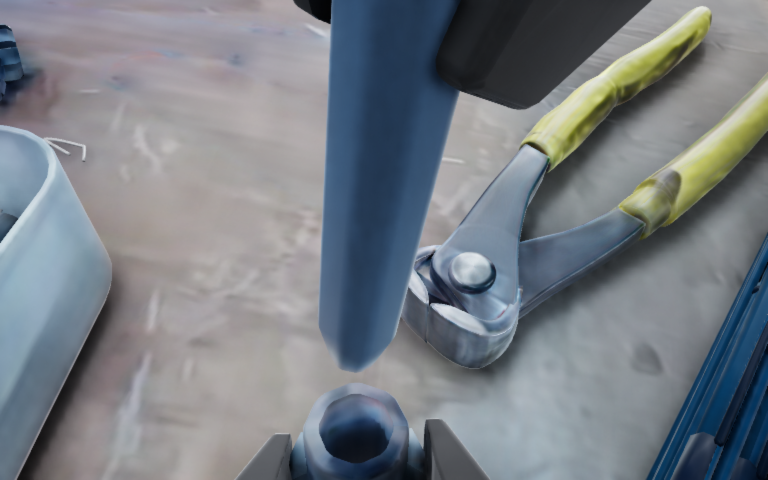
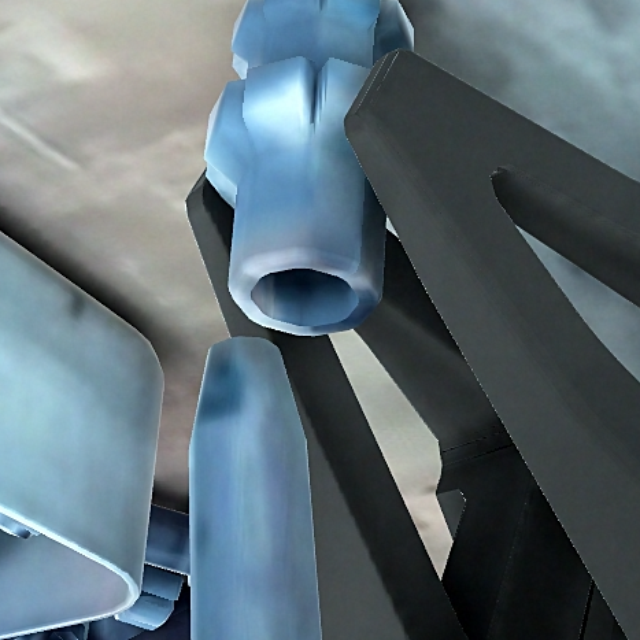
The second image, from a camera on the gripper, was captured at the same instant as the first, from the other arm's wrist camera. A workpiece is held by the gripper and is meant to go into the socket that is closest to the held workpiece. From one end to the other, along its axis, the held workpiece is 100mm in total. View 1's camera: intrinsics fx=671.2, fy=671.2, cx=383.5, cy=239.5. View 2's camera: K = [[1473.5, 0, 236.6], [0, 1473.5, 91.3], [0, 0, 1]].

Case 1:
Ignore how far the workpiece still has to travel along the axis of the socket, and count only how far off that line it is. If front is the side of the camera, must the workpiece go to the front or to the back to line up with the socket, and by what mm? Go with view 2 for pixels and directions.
To the back, 4.4 mm.
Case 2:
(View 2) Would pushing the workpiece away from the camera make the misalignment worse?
No
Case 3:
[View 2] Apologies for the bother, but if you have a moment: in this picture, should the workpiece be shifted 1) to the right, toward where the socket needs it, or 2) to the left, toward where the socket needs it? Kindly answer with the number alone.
1
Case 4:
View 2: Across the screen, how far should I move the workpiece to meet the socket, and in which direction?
5.4 mm to the right
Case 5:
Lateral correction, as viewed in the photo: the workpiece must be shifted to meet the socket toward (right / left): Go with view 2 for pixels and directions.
Right
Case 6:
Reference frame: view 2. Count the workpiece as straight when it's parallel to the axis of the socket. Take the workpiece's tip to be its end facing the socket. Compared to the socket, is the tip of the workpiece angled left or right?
Left.
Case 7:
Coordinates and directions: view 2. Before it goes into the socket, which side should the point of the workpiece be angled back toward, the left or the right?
It should be angled back toward the right.
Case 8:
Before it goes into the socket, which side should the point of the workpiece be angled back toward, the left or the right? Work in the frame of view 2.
It should be angled back toward the right.
